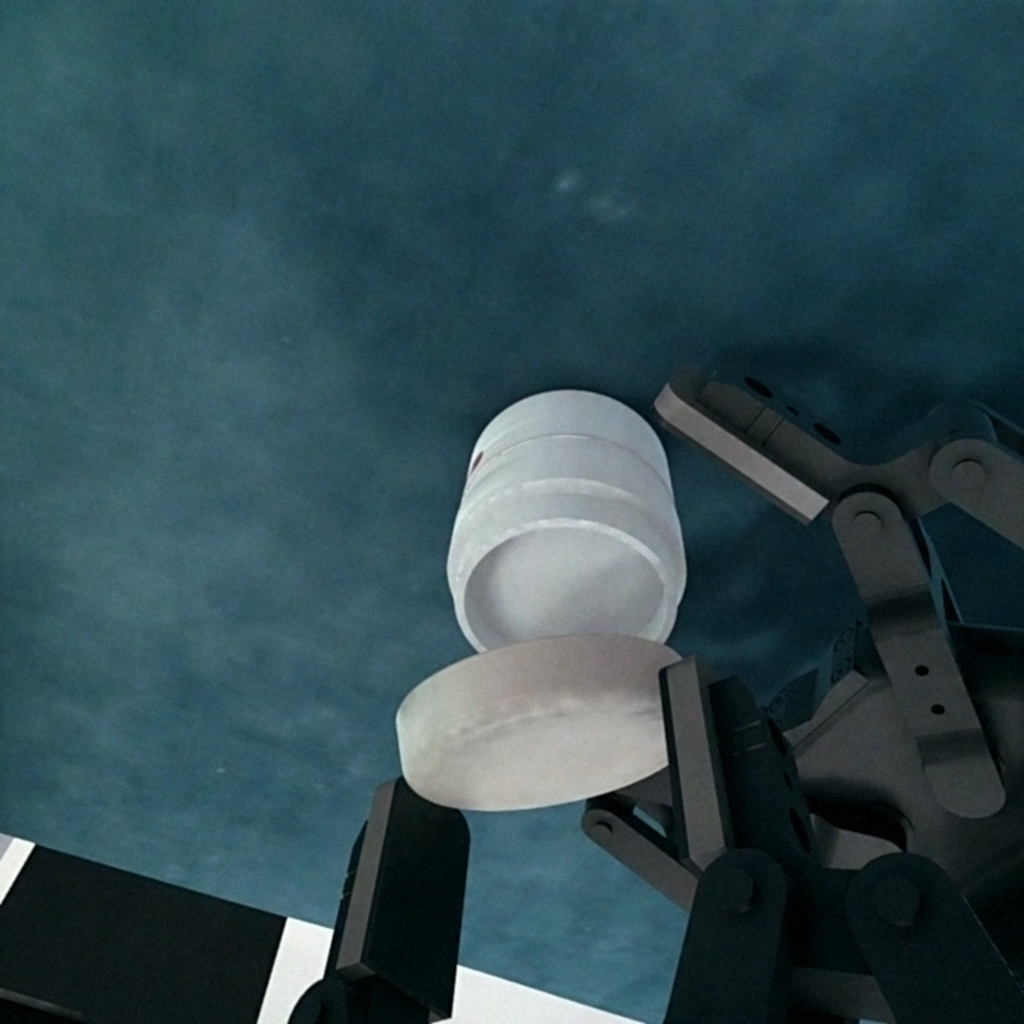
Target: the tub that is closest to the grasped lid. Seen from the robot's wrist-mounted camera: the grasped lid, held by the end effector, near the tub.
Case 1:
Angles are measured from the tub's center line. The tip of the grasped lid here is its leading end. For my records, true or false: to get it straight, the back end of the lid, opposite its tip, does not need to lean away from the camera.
True

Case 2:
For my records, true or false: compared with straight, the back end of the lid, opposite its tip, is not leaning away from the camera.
False

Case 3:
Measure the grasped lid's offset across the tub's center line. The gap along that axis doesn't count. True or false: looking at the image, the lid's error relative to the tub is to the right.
False

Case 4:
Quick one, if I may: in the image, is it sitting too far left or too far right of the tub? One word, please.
left

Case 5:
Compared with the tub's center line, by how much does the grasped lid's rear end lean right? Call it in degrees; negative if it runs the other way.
12.8

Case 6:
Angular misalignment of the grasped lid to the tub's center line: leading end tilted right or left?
Left

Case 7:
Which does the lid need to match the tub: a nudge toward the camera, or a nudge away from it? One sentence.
It needs a nudge toward the camera.
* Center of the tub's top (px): [564, 608]
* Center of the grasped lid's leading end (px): [542, 701]
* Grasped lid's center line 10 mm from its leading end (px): [552, 752]
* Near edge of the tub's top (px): [568, 518]
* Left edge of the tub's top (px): [454, 603]
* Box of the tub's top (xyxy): [455, 519, 675, 684]
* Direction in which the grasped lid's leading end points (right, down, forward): [-0.16, -0.81, 0.57]
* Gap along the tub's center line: 16.1 mm
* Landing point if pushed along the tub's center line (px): [545, 641]
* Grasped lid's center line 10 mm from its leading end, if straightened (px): [540, 743]
